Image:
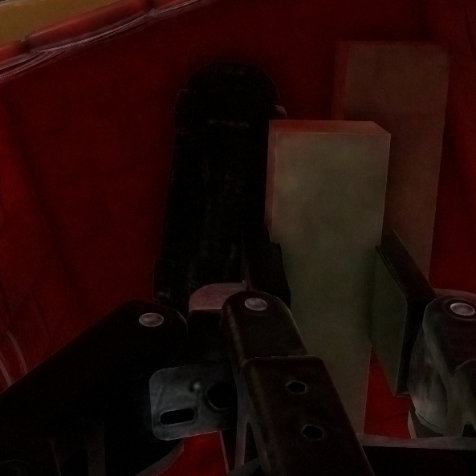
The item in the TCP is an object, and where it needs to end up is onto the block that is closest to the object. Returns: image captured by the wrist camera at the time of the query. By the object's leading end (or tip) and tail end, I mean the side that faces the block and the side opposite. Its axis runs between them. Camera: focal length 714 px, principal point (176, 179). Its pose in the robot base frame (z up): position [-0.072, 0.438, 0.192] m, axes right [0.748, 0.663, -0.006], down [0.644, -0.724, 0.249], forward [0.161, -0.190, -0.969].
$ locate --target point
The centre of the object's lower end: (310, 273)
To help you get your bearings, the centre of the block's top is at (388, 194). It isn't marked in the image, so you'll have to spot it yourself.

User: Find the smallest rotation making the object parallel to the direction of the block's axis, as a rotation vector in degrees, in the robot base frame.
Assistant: [-1, 1, 0]

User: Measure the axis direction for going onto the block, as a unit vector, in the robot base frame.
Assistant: [0.00, 0.00, -1.00]

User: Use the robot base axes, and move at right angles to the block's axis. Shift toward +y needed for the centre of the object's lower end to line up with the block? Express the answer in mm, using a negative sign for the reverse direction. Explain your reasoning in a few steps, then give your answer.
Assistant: Move to the right ≈ 20.5 mm, along [0.75, 0.66, 0.00]
Move toward the bottom of the picture ≈ -16.9 mm, along [0.66, -0.75, 0.00]
y: 20.5 × 0.66 + -16.9 × -0.75 = 26.2 mm
So: 26.2

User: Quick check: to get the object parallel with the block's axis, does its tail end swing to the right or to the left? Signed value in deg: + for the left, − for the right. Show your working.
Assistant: Leading end at (310, 273)
10 mm back along its center line: (317, 289)
If it were straight, that would be at (318, 289)
The difference has a component of 0.7 px to the left
At about 4.35 px/mm, that's 0.7 / 4.35 = 0.2 mm
Its tail end leans asin(0.2 / 10) = 1° that way, so its leading end points to the right
So: -1

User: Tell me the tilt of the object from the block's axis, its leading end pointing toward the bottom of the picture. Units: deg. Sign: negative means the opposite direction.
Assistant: 0

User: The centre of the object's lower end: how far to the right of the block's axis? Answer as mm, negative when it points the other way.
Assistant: -20.5

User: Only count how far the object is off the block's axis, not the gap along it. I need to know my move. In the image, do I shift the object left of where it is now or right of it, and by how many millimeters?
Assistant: Right of it, 20.5 mm

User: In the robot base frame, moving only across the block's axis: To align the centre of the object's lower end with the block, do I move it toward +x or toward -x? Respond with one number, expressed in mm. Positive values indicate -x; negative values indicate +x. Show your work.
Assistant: Move to the right ≈ 20.5 mm, along [0.75, 0.66, 0.00]
Move toward the bottom of the picture ≈ -16.9 mm, along [0.66, -0.75, 0.00]
x: 20.5 × 0.75 + -16.9 × 0.66 = 4.2 mm
So: -4.2

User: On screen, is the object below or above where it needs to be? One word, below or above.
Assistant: below

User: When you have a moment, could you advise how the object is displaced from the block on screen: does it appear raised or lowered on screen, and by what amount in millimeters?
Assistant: Lowered, 16.9 mm

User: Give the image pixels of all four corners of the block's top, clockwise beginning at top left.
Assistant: (347, 42), (454, 43), (424, 331), (327, 330)

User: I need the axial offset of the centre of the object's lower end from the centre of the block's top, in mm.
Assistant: 10.6 mm
